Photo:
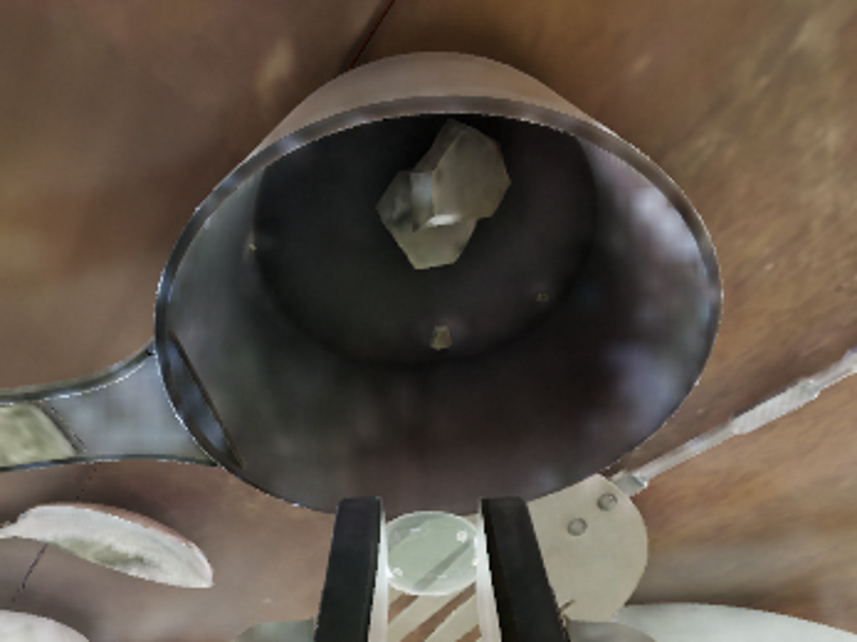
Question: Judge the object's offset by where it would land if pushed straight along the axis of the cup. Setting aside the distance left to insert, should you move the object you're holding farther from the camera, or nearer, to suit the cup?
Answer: Nearer
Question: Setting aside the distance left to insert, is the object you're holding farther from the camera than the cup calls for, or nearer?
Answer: Farther
